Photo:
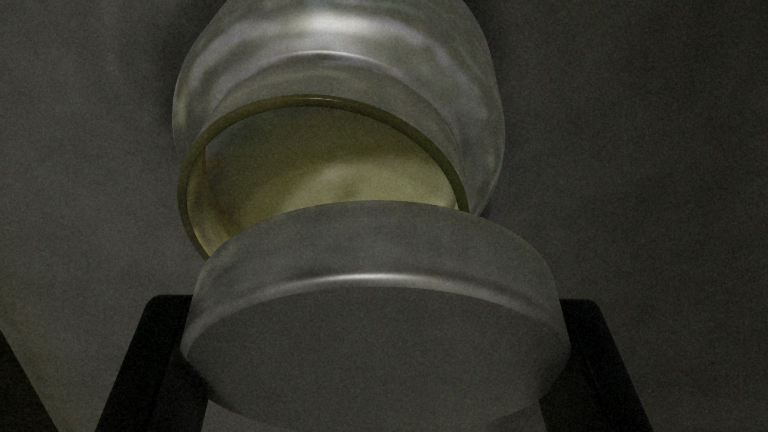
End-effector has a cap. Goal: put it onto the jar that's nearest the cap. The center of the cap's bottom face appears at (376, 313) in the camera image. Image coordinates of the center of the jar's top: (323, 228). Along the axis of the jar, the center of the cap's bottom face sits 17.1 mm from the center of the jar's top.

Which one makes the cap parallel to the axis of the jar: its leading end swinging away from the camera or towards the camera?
Away

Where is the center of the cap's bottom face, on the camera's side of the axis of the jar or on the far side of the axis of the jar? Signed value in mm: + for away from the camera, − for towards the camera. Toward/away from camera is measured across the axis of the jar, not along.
3.2

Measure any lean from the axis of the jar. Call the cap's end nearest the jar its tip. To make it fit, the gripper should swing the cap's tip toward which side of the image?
Right

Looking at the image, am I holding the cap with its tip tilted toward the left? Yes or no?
Yes

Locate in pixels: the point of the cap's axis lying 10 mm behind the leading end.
(376, 365)

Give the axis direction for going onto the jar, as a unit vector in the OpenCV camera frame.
[0.05, -0.65, 0.76]

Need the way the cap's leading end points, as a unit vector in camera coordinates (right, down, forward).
[-0.01, -0.77, 0.63]

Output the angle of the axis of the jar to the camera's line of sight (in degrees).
43°

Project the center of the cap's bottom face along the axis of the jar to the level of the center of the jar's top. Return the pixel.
(381, 248)

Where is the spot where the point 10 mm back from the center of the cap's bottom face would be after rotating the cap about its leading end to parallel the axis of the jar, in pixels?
(372, 359)

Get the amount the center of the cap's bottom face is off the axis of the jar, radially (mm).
12.9 mm
